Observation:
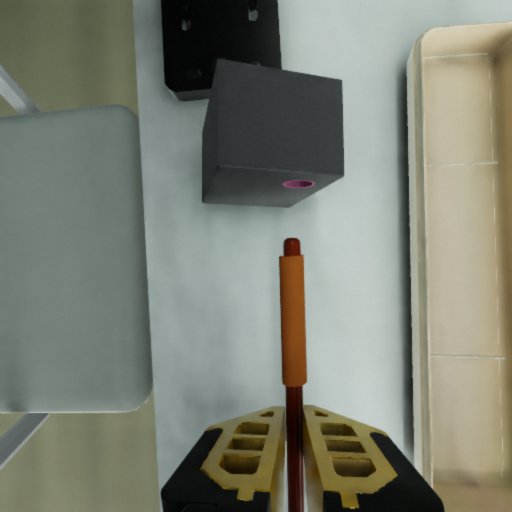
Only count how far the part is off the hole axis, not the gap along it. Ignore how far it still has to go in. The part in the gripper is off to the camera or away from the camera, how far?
To the camera, 3.7 mm.
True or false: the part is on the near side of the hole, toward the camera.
True
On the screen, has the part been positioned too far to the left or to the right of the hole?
It has been positioned too far to the left.
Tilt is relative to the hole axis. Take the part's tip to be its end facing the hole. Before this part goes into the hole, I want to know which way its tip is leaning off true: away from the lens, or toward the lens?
Toward the lens
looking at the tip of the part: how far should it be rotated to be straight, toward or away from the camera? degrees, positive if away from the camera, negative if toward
+3.3°
